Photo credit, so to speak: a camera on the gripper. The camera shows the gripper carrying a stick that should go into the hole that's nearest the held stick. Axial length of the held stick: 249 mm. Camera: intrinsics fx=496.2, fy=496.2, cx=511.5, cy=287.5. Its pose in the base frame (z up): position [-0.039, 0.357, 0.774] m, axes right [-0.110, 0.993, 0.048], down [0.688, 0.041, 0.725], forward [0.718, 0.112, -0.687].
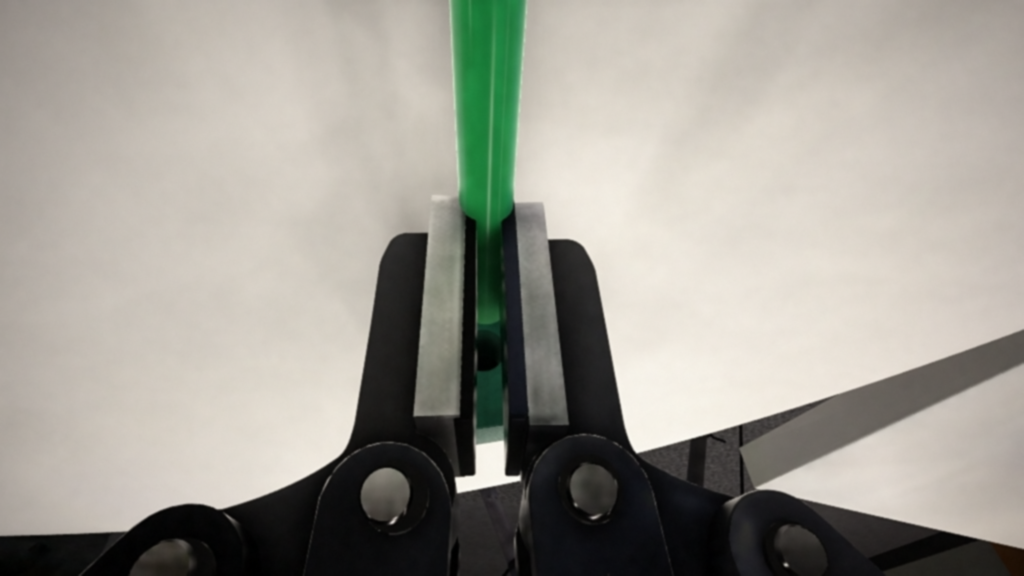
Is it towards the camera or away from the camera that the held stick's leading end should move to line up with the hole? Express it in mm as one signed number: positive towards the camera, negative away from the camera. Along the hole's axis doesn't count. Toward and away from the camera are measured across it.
+2.5
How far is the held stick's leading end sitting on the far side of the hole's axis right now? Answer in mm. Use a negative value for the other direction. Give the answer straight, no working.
+2.5
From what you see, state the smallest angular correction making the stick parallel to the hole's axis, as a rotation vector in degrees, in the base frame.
[-1, 16, 1]
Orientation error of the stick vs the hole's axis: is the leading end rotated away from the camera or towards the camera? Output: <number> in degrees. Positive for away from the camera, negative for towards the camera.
-16
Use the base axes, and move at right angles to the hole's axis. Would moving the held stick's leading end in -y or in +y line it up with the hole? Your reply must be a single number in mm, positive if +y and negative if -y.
-0.4
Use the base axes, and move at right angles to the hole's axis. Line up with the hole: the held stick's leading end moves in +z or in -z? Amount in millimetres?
+z, 2.3 mm
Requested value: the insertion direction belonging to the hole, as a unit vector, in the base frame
[0.93, 0.06, -0.37]
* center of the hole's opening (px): [482, 350]
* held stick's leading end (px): [485, 306]
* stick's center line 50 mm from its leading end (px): [493, 44]
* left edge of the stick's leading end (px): [464, 306]
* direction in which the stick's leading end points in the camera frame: [-0.06, 0.61, 0.79]
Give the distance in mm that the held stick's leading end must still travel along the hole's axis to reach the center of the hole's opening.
Can't tell exactly when looking along the axis: roughly 21 to 33 mm. A side view would help.
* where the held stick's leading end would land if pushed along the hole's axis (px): [484, 339]
